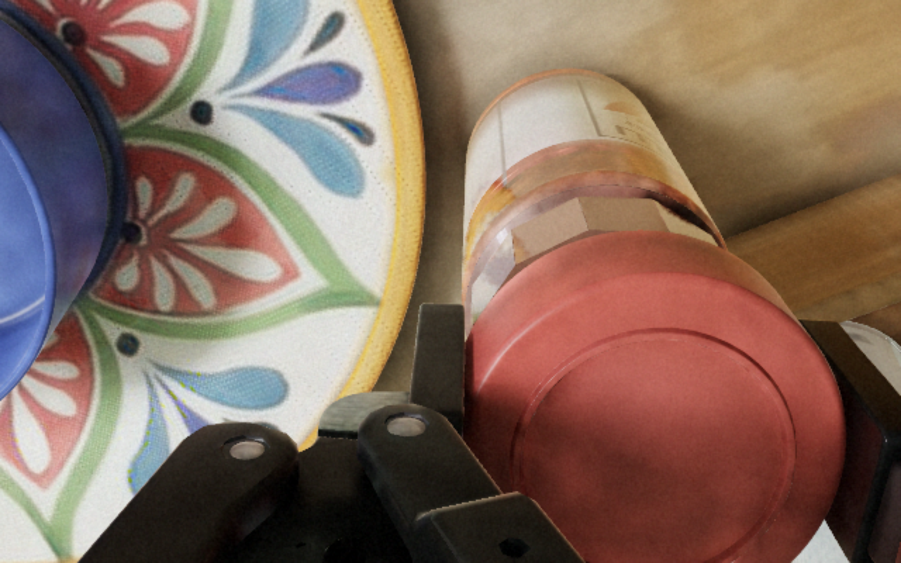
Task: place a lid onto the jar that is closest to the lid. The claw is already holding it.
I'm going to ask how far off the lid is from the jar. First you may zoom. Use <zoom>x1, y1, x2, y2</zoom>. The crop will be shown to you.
<zoom>341, 3, 901, 563</zoom>
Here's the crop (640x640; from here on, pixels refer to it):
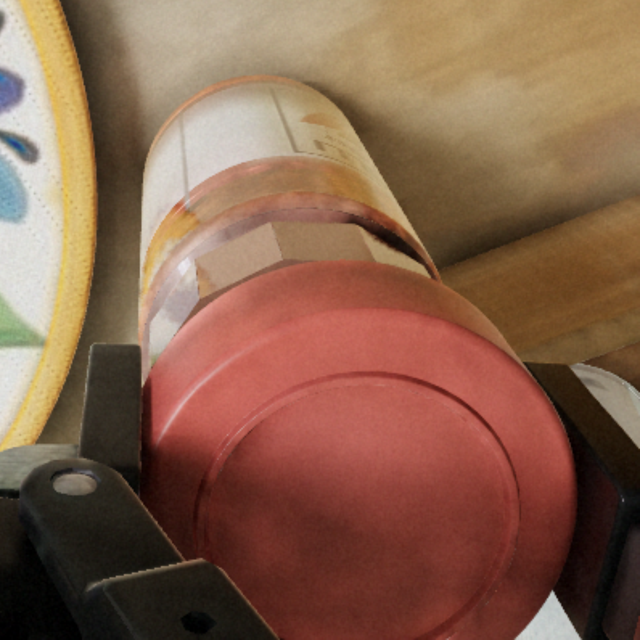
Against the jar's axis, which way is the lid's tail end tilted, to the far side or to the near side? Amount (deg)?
6° to the near side
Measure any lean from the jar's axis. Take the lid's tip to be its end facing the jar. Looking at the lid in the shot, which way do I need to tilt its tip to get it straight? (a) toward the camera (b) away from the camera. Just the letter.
a
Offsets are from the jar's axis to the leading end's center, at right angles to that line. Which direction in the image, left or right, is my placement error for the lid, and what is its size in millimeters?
Right, 0.7 mm
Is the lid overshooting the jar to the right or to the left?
right
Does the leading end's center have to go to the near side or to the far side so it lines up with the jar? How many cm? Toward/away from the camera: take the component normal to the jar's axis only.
0.05 cm to the near side
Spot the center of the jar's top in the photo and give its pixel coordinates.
[312, 413]
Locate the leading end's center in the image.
[330, 456]
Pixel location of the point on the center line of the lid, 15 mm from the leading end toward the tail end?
[350, 505]
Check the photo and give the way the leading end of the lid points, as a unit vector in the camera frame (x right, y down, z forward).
[0.00, -0.30, 0.95]
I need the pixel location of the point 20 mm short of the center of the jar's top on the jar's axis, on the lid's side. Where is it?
[334, 486]
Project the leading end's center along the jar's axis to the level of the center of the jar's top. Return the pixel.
[318, 415]
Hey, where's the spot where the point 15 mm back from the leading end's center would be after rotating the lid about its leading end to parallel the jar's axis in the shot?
[349, 517]
